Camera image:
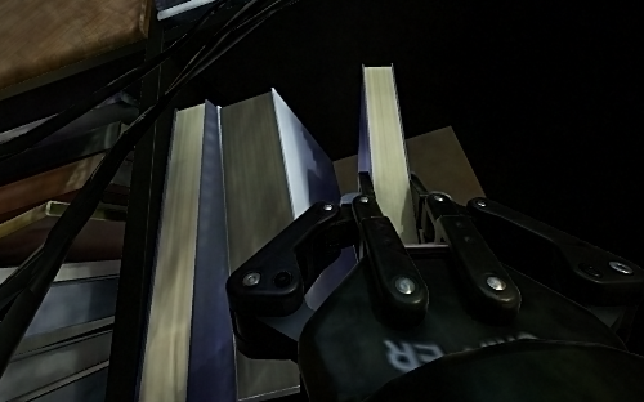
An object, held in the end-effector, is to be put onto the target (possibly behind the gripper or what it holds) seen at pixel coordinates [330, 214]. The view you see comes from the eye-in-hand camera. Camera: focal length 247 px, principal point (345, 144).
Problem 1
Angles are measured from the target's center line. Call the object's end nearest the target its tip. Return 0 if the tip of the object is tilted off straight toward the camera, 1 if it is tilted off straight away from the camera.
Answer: 0
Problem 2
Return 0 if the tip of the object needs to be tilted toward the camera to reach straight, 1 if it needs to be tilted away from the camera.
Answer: 1
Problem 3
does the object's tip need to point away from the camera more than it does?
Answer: yes
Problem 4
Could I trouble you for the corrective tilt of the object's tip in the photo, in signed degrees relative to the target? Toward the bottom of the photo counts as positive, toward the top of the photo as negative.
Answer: +14°
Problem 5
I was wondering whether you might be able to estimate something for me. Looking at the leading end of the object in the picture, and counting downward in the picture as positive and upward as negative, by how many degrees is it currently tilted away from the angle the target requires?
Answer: -14°
